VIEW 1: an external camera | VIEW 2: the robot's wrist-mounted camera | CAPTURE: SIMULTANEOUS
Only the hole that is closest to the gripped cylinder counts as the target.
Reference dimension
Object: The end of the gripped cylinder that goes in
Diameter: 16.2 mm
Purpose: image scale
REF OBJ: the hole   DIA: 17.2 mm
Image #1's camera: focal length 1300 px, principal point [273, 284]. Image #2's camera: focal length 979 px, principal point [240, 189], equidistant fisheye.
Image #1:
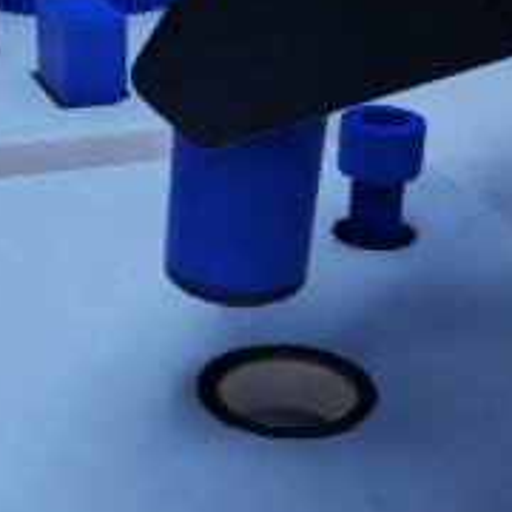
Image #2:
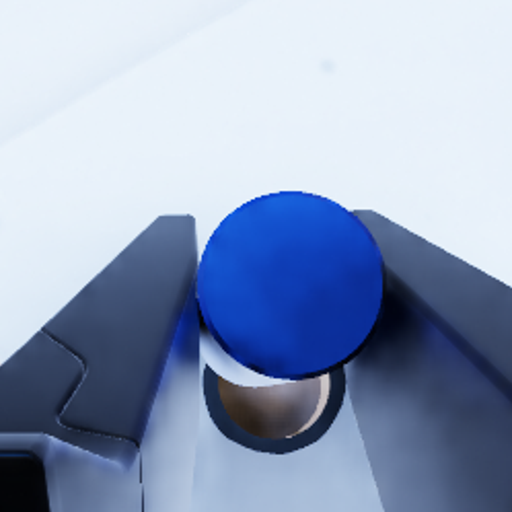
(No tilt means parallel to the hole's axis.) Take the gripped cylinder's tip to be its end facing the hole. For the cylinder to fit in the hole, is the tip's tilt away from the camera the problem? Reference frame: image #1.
Yes
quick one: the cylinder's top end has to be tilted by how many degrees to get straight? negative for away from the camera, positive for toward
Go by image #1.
-3.7°
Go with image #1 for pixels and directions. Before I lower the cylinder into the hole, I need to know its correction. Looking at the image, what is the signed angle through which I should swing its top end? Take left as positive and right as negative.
3.1°
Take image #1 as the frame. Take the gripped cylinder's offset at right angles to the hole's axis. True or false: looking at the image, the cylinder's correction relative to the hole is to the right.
True
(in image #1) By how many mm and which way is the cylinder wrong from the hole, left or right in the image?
7 mm left
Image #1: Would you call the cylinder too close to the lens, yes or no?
Yes
